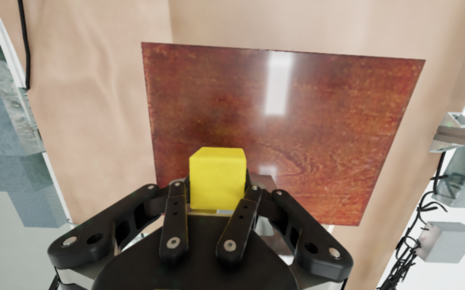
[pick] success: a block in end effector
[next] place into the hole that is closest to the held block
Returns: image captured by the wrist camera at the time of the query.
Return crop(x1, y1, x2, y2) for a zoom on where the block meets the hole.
crop(150, 90, 320, 260)
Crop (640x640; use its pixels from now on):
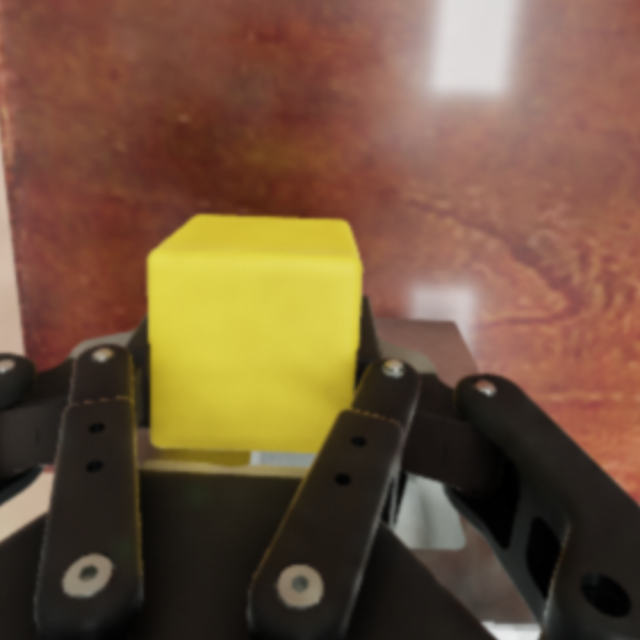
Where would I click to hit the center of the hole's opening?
(347, 459)
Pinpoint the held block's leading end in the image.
(260, 402)
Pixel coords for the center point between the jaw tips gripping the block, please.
(266, 317)
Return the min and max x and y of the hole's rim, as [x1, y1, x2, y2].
[237, 395, 468, 550]
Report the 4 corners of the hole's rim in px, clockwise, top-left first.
(260, 395), (424, 402), (468, 550), (237, 540)
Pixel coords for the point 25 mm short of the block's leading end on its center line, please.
(262, 320)
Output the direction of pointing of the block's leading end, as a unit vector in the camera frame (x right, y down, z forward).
[-0.04, 0.99, 0.16]
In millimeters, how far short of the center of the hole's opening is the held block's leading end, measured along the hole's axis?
5.9 mm
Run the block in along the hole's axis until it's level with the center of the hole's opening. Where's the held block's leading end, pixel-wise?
(260, 419)
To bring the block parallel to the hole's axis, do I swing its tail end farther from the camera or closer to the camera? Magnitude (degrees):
8° closer
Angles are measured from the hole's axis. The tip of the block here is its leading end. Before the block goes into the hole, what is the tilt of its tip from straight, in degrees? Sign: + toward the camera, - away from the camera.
+8°
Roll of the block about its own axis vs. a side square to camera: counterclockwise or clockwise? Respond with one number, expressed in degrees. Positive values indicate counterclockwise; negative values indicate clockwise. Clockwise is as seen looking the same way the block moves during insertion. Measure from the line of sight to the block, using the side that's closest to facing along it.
-5
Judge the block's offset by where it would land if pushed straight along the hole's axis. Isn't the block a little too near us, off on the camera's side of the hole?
No
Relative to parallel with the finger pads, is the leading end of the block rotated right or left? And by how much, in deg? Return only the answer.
1° right
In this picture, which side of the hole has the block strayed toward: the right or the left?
It has strayed toward the left.
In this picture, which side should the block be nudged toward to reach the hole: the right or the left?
It should be nudged toward the right.
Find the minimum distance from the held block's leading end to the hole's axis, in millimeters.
28.6
